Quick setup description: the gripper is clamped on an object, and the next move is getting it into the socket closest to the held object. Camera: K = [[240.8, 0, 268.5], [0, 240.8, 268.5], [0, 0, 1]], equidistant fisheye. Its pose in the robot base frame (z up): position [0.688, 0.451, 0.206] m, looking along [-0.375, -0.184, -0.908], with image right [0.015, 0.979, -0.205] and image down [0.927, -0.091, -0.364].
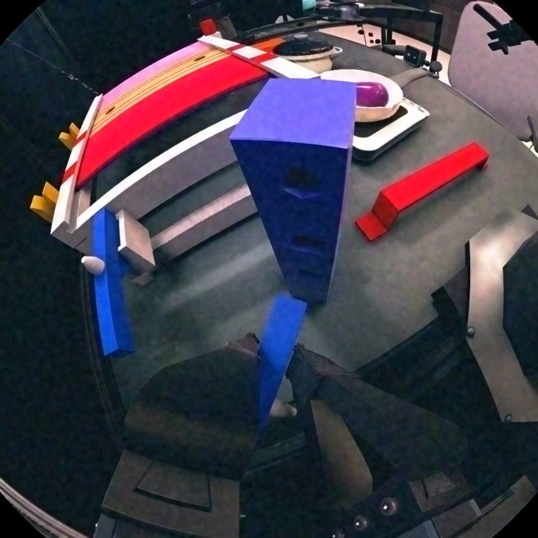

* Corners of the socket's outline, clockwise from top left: [286, 233], [325, 241], [324, 255], [290, 248]
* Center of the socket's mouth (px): [306, 245]
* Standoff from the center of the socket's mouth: 24 mm
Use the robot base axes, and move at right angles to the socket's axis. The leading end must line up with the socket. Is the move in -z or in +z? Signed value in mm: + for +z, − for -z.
10
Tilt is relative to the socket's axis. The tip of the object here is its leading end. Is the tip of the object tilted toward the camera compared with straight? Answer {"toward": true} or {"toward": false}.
{"toward": true}
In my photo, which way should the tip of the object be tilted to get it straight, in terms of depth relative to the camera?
Away from the camera
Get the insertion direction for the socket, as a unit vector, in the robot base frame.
[-0.95, 0.32, 0.00]
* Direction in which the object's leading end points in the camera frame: [0.32, -0.93, 0.19]
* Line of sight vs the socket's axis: 65 degrees
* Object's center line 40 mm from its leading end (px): [264, 377]
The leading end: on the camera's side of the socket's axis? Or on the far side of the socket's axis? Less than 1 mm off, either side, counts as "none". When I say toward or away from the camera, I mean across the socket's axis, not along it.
Far side
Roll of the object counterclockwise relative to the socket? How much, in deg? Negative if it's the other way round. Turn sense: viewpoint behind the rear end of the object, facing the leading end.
-19
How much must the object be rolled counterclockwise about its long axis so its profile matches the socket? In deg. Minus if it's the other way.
19
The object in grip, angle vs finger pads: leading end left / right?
Right
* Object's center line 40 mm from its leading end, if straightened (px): [266, 380]
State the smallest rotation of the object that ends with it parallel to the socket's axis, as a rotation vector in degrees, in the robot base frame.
[-2, -6, 3]
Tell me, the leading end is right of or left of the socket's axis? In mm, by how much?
0 mm
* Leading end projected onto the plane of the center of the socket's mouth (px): [304, 253]
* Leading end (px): [291, 298]
